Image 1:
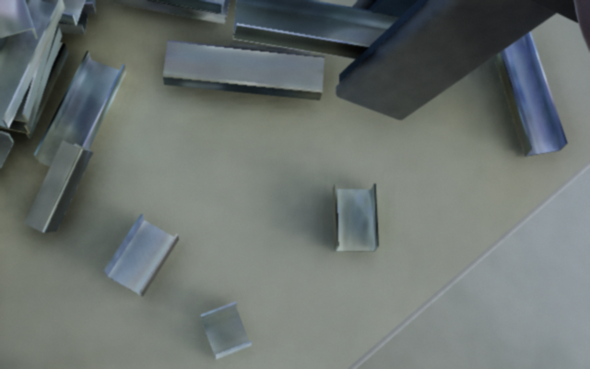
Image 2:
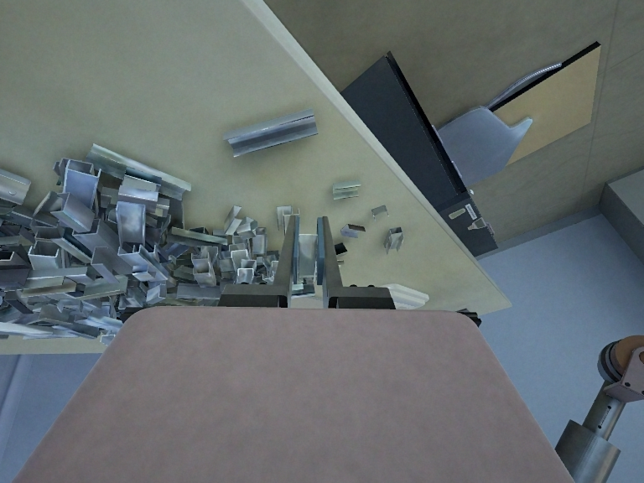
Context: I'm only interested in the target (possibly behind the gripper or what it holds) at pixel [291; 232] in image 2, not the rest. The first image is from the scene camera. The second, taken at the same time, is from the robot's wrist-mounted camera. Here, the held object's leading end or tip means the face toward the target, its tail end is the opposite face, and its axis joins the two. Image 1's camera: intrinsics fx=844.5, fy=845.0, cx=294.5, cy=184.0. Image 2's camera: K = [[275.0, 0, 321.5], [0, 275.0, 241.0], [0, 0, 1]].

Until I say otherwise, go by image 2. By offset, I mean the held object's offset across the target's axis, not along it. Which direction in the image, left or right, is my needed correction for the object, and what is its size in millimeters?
Left, 9.1 mm
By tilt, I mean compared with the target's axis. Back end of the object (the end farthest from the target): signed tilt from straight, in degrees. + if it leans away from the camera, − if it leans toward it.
-8°
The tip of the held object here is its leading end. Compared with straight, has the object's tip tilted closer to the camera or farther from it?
Farther from the camera.
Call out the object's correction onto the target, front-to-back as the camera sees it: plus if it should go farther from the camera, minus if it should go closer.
+20.8 mm
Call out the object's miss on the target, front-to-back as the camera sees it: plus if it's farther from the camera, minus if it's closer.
-20.8 mm
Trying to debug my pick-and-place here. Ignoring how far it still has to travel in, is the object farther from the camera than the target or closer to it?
Closer
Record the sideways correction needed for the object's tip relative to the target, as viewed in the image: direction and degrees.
Left, 9°
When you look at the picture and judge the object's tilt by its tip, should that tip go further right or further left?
The tip should go further left.
